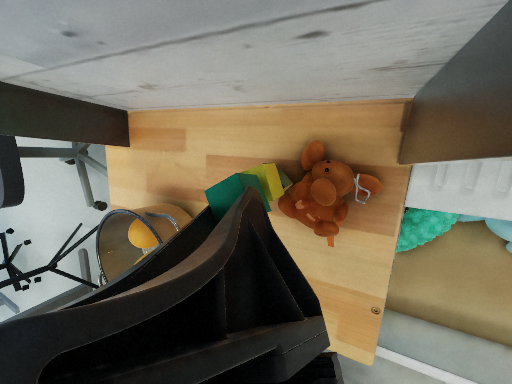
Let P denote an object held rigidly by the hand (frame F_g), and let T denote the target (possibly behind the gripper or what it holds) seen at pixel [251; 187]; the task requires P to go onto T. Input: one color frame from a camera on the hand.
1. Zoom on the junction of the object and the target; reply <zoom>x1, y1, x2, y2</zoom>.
<zoom>210, 130, 320, 240</zoom>
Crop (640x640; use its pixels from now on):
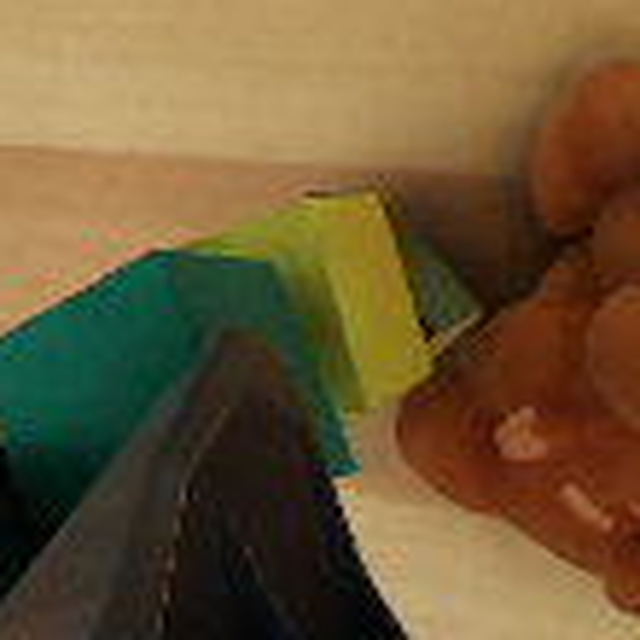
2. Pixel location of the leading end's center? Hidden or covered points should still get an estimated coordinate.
[225, 407]
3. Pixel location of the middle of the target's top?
[239, 335]
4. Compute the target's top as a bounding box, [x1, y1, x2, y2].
[117, 197, 372, 462]
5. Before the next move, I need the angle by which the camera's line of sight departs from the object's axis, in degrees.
28.6
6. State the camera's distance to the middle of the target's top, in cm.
15.8 cm
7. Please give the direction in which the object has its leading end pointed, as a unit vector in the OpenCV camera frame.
[0.44, -0.03, 0.90]
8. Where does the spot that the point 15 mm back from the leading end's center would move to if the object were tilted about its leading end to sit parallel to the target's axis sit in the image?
[170, 431]
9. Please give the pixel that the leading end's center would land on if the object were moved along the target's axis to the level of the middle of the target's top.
[238, 402]
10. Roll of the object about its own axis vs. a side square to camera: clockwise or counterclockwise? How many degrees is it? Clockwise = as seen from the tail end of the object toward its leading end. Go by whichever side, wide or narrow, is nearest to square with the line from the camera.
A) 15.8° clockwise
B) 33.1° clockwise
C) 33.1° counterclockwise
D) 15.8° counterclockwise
D
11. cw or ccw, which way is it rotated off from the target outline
ccw
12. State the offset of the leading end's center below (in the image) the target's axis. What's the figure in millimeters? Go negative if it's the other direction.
8.3
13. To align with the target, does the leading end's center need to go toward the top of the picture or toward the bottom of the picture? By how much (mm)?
8.3 mm up
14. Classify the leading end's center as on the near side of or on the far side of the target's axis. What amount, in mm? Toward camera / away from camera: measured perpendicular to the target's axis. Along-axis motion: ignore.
3.6 mm to the far side
